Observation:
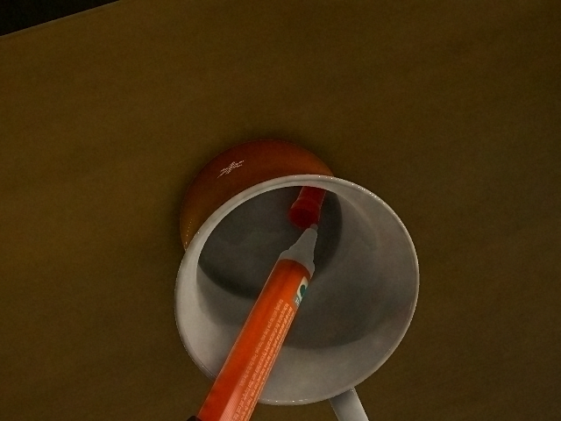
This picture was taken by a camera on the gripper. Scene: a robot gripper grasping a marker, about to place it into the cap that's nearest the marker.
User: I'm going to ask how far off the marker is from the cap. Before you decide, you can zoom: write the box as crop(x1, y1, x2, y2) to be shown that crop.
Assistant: crop(250, 190, 350, 290)
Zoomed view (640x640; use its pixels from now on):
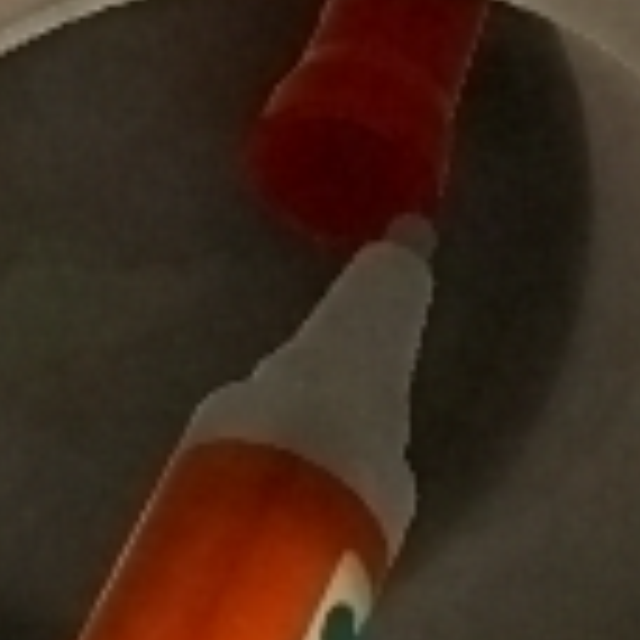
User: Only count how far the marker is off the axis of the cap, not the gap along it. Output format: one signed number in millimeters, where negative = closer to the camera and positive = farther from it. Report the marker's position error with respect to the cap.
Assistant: -2.9
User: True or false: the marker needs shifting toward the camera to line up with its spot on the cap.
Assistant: False
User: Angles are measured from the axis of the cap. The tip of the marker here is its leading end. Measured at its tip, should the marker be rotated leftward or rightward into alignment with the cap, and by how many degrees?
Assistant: Leftward, 4°
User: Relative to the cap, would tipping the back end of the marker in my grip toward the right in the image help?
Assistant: Yes
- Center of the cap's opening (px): (341, 177)
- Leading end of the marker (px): (416, 226)
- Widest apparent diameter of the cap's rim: 166 px
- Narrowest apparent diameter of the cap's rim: 111 px
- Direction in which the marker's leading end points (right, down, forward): [0.37, -0.64, 0.67]
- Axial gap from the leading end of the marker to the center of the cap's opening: 4.4 mm
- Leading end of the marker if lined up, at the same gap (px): (325, 218)
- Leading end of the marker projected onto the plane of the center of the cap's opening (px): (431, 184)
